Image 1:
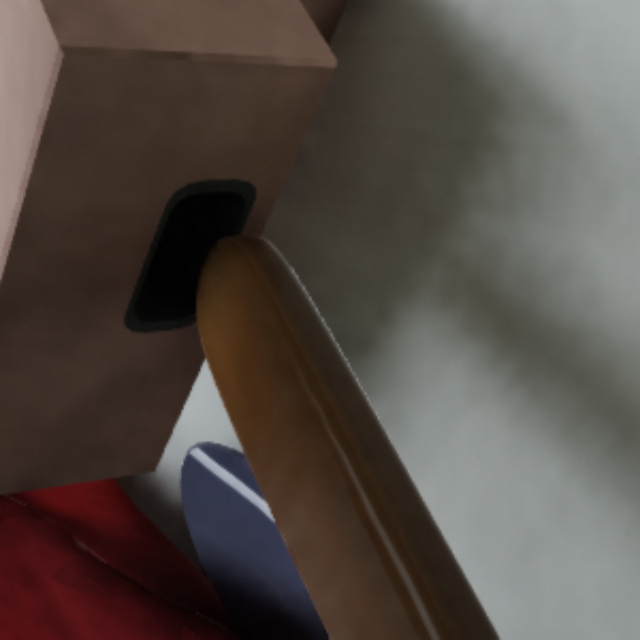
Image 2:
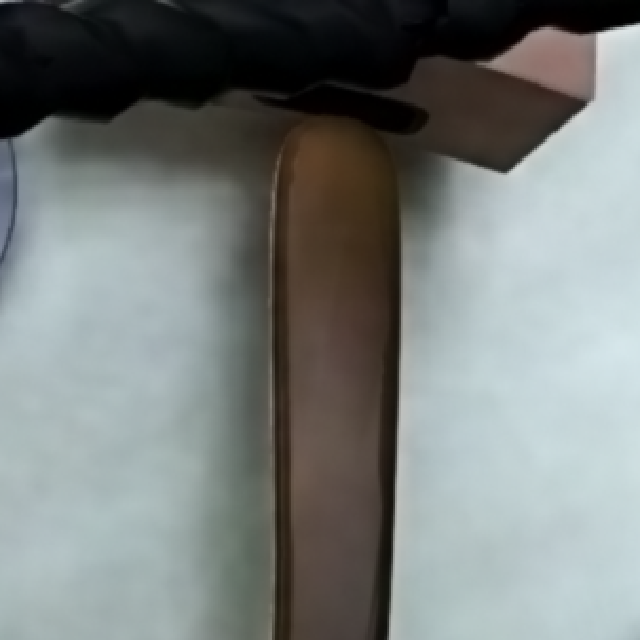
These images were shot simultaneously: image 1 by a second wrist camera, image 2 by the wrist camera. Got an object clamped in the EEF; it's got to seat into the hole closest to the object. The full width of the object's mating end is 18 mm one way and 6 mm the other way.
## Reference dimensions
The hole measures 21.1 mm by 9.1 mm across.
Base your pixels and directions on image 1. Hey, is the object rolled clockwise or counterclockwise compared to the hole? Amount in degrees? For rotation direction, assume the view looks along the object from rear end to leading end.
counterclockwise, 2°
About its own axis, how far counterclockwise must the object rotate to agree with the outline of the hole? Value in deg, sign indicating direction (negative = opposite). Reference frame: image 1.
-2
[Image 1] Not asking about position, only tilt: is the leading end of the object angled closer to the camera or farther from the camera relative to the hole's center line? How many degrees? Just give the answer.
farther, 4°
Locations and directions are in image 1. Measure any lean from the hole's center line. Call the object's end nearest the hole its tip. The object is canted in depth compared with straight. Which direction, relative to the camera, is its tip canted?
Away from the camera
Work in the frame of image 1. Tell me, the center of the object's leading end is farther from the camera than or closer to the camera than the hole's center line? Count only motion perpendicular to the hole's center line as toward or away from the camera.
farther
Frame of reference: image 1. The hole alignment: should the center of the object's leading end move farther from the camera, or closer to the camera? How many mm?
closer, 1.2 mm
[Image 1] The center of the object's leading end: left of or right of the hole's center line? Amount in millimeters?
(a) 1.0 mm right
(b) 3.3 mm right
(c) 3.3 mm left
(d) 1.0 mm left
b
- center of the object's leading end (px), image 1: [220, 259]
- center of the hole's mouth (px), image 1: [188, 259]
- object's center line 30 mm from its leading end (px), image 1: [321, 467]
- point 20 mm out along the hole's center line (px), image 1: [249, 399]
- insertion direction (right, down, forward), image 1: [-0.40, -0.68, 0.61]
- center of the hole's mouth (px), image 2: [340, 104]
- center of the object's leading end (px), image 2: [339, 120]
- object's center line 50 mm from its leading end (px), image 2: [328, 418]
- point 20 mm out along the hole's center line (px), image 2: [327, 215]
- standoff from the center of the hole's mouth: 1.0 mm
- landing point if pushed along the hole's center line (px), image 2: [340, 115]
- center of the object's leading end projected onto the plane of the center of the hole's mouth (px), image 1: [217, 253]
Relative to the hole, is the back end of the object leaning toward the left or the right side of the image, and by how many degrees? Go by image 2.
Toward the right side, 4 degrees
